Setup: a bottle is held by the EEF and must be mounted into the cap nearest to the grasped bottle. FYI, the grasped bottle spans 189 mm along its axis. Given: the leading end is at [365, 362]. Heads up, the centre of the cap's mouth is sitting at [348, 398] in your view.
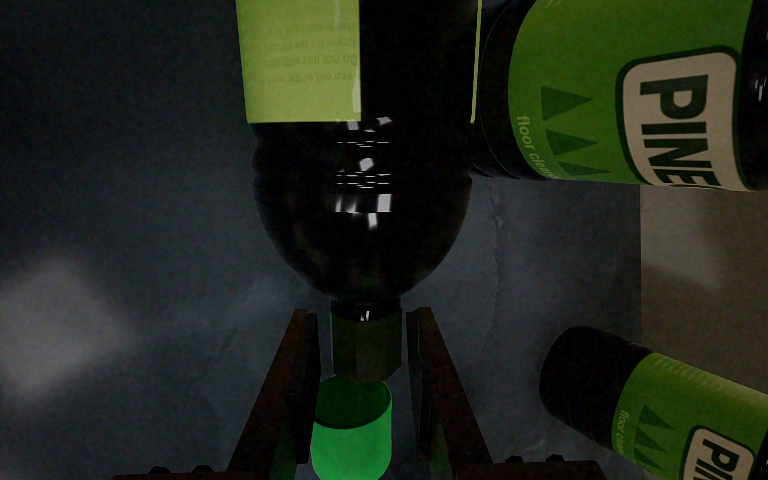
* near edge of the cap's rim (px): [348, 425]
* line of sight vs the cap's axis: 53 deg
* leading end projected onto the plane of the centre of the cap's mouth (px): [367, 389]
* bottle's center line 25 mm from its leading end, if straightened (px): [362, 296]
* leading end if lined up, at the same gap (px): [346, 370]
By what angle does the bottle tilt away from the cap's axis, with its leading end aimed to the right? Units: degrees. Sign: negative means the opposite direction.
-2
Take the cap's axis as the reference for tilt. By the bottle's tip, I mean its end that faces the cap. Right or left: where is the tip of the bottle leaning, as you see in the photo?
left
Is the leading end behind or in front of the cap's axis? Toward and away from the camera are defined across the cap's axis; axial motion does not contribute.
behind
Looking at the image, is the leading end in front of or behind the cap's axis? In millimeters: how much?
3.9 mm behind
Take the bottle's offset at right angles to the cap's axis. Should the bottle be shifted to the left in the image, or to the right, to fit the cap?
It should be shifted to the left.
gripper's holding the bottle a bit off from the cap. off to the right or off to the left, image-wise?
to the right
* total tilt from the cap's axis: 2 deg
